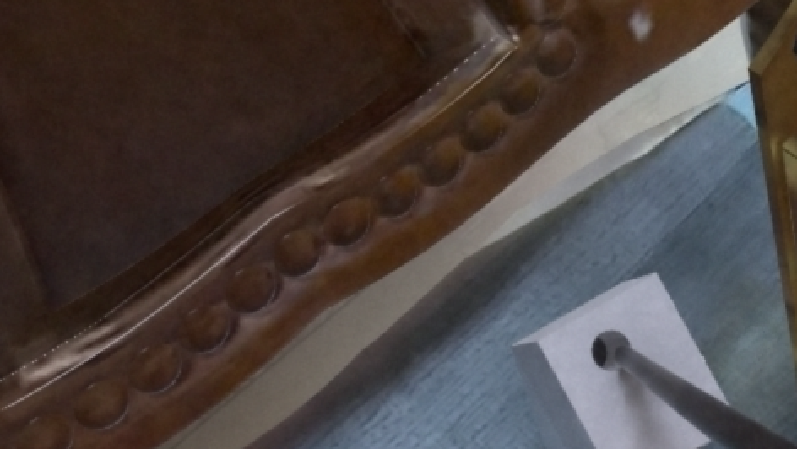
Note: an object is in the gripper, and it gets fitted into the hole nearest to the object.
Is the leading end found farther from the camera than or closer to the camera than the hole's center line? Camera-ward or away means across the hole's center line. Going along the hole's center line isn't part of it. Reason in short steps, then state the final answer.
Leading end at (623,355), hole at (611,350)
Gap along the axis ≈ 0.9 mm
Pushed straight in, it lands at (622,355)
Its miss has a component of 10.1 px farther from the camera
Scale that way ≈ 4.32 px/mm
Offset = 10.1 / 4.32 = 2.3 mm
Answer: farther

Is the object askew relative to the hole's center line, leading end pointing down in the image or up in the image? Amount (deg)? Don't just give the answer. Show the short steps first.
Leading end at (623,355)
50 mm back along its center line: (669,387)
If it were straight, that would be at (691,347)
The difference has a component of 36.8 px down in the image
At about 5.29 px/mm, that's 36.8 / 5.29 = 7.0 mm
Its back end leans asin(7.0 / 50) = 8° that way, so its leading end points up in the image
Answer: up, 8°

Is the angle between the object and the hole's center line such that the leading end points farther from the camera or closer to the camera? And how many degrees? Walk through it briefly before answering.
Leading end at (623,355)
50 mm back along its center line: (669,387)
If it were straight, that would be at (691,347)
The difference has a component of 25.8 px closer to the camera
At about 5.0 px/mm, that's 25.8 / 5.0 = 5.2 mm
Its back end leans asin(5.2 / 50) = 6° that way, so its leading end points farther from the camera
Answer: farther, 6°

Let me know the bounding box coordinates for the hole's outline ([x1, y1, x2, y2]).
[591, 330, 631, 371]

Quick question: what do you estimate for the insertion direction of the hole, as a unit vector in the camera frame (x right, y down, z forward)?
[-0.26, 0.15, 0.95]

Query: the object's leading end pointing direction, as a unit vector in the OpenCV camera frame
[-0.17, 0.01, 0.98]
